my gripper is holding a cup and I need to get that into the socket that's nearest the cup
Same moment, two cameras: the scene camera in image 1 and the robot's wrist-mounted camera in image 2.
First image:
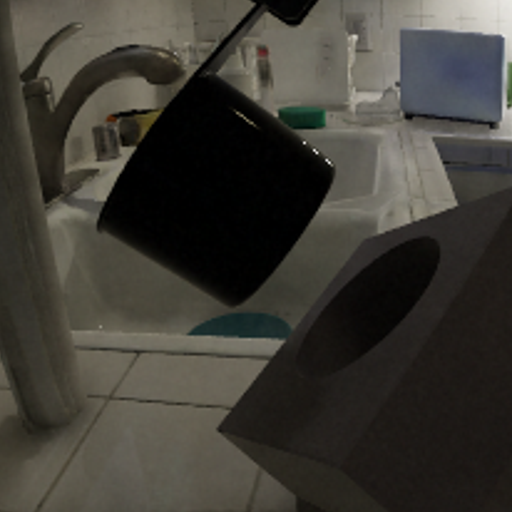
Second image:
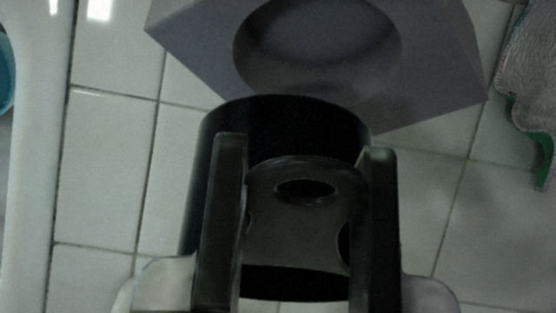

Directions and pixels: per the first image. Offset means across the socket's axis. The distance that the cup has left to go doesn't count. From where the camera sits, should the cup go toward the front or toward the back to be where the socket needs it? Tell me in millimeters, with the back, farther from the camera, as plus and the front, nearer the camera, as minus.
-12.2 mm
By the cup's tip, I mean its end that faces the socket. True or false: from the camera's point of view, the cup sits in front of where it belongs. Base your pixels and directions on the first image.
False
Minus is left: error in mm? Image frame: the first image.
-3.5 mm
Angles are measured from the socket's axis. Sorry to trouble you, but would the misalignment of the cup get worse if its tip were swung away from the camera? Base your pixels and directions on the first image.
No
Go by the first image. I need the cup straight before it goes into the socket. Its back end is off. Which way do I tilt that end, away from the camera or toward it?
Toward the camera.
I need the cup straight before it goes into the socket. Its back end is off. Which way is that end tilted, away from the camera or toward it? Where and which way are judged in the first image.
Away from the camera.
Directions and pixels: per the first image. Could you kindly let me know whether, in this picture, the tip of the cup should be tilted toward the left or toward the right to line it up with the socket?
The tip should be tilted toward the left.
